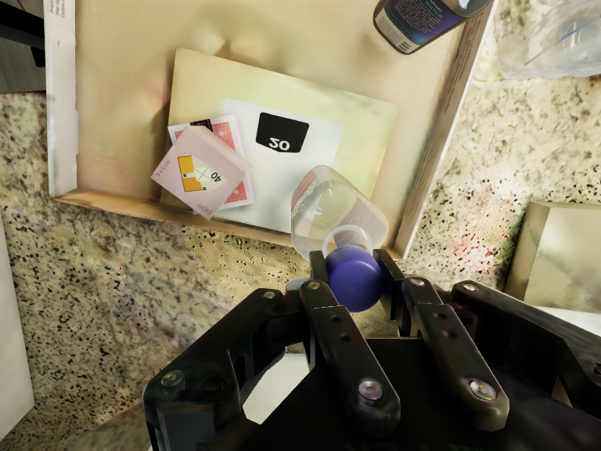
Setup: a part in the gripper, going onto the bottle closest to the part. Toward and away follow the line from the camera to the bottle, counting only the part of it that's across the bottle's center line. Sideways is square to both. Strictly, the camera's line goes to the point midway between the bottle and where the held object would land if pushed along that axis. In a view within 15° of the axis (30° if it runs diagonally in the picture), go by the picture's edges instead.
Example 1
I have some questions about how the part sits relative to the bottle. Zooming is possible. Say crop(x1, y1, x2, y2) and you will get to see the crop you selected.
crop(290, 220, 390, 320)
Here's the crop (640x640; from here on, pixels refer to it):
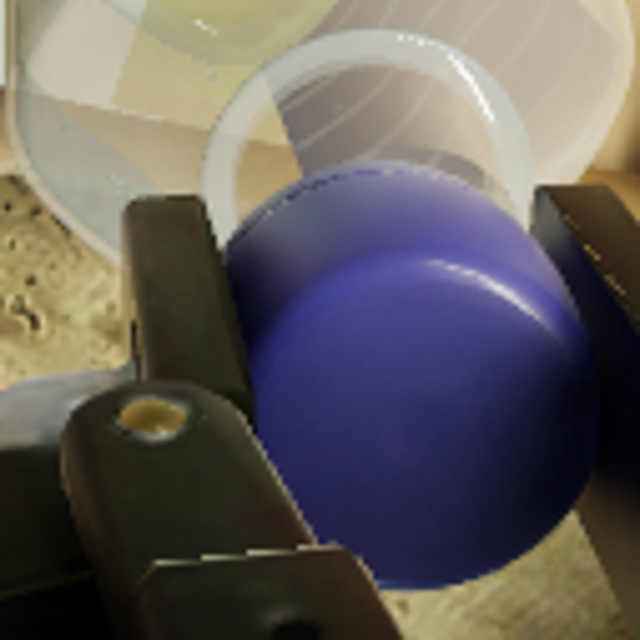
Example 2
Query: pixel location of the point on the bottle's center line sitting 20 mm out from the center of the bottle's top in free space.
(448, 367)
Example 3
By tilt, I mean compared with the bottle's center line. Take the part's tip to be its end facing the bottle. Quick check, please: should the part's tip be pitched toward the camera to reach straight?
Yes
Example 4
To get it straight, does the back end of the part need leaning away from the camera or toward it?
Away from the camera
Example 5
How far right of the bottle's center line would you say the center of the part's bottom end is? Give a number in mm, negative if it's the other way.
-4.3
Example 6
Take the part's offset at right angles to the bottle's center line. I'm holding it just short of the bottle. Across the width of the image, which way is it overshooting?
To the left.
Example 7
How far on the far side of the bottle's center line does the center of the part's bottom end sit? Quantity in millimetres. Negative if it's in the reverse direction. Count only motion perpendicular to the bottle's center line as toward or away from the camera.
-2.3
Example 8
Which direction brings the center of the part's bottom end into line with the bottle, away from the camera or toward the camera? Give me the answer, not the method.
away
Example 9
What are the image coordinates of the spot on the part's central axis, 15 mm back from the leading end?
(401, 394)
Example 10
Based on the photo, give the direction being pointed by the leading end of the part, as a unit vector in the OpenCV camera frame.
[-0.01, -0.27, 0.96]
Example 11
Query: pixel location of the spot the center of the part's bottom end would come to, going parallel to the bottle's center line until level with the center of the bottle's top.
(348, 261)
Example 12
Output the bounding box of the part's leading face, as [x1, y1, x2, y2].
[199, 155, 539, 469]
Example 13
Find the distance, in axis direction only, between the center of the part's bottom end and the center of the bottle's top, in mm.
11.2
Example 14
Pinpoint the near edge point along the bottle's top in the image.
(355, 156)
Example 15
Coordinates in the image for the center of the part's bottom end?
(370, 316)
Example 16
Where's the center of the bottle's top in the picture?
(401, 264)
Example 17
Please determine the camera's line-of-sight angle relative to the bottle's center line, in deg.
27
